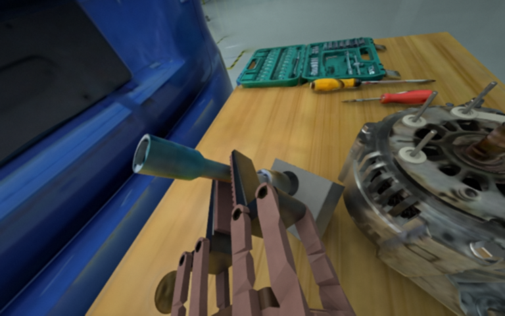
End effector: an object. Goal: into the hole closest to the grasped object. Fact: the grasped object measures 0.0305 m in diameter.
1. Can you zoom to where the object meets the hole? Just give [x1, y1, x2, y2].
[190, 130, 320, 260]
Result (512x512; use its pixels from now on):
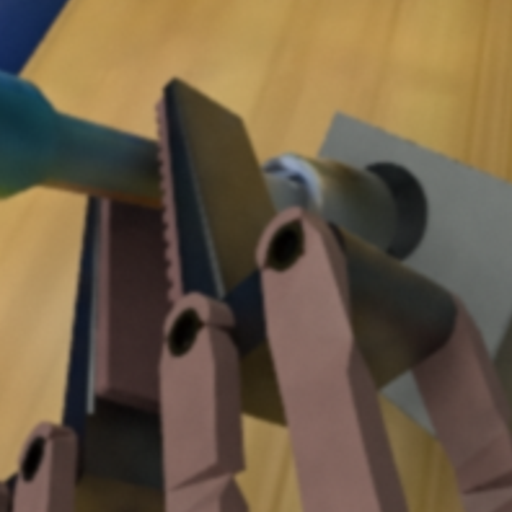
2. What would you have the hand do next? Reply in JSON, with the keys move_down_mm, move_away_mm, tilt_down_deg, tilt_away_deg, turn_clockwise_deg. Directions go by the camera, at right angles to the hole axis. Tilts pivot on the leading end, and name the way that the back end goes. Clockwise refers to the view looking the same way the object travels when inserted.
{"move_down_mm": -3.3, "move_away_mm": -6.7, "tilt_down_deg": -1, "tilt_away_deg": 4, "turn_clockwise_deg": 0}
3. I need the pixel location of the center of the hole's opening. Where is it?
[380, 213]
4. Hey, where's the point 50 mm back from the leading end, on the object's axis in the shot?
[245, 197]
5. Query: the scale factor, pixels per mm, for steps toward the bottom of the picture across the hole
3.3
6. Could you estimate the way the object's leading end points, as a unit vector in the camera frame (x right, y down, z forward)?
[0.65, 0.23, 0.72]
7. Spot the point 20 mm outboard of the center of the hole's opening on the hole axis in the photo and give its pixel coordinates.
[340, 204]
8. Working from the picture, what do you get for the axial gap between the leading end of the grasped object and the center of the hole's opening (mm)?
4 mm
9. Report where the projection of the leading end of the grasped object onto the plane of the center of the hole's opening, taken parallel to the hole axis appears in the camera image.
[359, 220]
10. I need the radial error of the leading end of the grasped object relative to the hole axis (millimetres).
7 mm
